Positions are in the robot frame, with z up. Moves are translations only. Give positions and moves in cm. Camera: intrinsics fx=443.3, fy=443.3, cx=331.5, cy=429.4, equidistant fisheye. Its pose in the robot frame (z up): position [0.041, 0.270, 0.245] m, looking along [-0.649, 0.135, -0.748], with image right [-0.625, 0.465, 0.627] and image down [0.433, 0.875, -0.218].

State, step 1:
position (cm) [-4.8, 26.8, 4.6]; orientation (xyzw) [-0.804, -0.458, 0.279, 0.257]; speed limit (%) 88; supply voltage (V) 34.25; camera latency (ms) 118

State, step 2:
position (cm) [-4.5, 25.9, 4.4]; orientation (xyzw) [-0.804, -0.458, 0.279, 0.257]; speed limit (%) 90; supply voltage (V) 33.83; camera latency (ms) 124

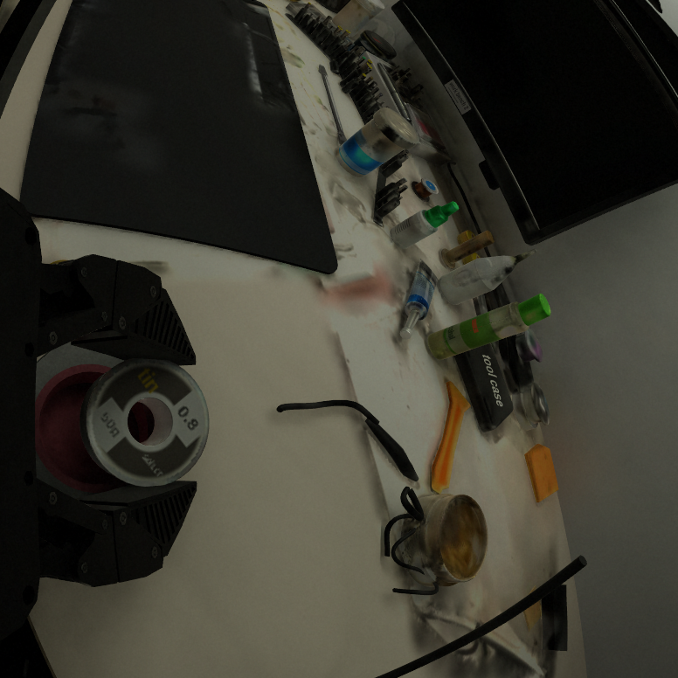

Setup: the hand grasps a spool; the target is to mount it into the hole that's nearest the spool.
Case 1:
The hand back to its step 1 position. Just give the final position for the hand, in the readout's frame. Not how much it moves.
[-4.8, 26.8, 4.6]

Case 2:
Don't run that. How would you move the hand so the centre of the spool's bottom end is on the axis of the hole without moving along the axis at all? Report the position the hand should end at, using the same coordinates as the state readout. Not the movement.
[-2.8, 25.0, 4.4]
